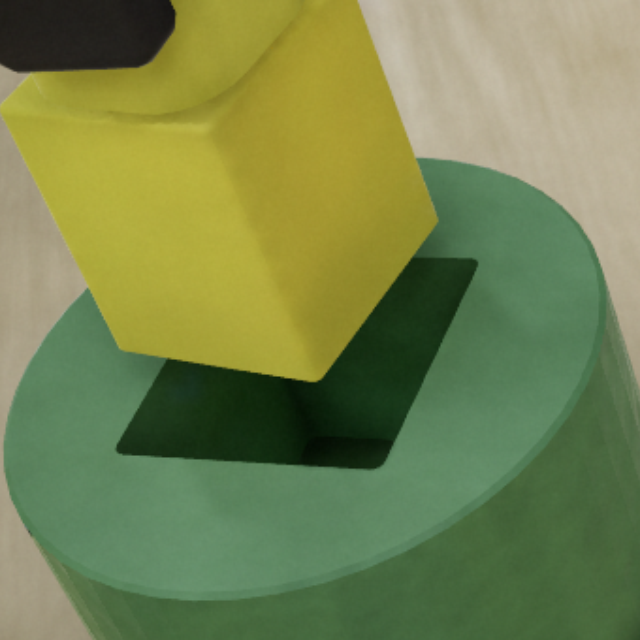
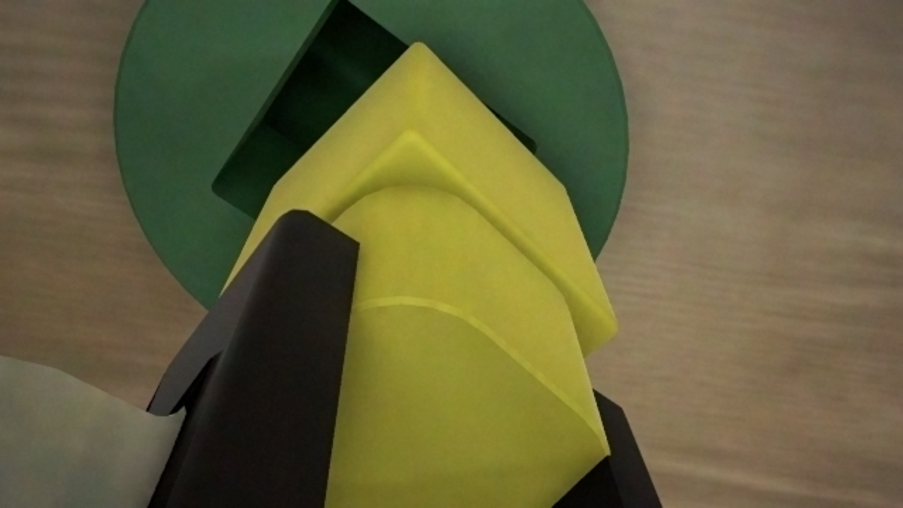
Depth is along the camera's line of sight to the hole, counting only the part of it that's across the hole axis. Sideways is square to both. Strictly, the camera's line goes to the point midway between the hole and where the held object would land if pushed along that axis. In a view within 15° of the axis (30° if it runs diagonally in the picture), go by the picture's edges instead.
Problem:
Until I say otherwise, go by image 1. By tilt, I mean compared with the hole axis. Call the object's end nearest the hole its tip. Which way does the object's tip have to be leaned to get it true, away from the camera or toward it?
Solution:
Away
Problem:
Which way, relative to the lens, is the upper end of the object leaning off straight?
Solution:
Away from the lens
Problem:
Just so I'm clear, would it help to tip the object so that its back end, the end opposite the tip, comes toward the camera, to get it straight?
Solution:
Yes
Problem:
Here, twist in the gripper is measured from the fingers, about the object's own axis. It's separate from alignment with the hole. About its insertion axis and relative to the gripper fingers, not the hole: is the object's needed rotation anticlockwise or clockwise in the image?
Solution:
anticlockwise
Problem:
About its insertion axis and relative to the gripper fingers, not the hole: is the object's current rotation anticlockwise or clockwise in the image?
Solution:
clockwise
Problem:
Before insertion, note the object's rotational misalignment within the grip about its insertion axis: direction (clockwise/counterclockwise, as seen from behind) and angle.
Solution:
Clockwise, 9°
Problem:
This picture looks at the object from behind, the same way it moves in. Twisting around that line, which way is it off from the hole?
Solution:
Clockwise.
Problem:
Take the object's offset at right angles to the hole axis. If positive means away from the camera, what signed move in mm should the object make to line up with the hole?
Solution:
-7.6 mm
